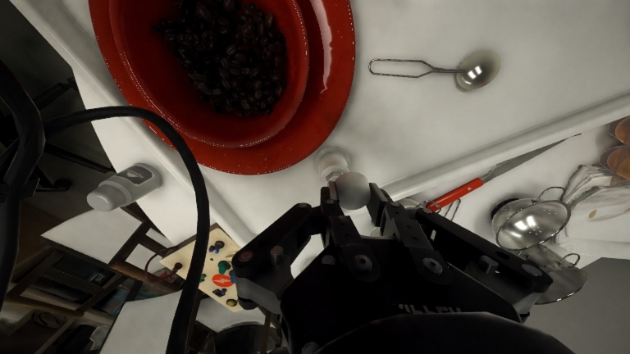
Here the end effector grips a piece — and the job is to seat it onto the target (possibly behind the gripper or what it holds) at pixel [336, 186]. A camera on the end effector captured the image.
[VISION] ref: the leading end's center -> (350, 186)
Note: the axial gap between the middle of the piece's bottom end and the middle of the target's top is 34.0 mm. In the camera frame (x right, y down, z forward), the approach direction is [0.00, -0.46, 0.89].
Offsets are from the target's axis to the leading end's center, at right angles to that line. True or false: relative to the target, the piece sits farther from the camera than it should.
False
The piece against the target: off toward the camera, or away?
toward the camera
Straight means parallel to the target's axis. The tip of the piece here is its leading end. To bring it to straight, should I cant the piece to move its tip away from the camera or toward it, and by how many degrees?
Tip away from the camera, 6°
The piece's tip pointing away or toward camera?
toward
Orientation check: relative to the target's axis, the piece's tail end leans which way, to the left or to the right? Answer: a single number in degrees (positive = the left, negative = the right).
4
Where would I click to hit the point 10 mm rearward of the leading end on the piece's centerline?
(352, 193)
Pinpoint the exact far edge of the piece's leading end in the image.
(353, 199)
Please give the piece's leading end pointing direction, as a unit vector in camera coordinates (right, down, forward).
[0.03, -0.56, 0.83]
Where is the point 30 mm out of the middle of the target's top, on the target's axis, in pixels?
(340, 201)
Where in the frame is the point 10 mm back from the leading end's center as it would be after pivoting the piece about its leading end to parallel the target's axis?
(352, 192)
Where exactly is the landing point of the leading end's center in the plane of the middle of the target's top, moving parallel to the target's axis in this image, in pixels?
(345, 170)
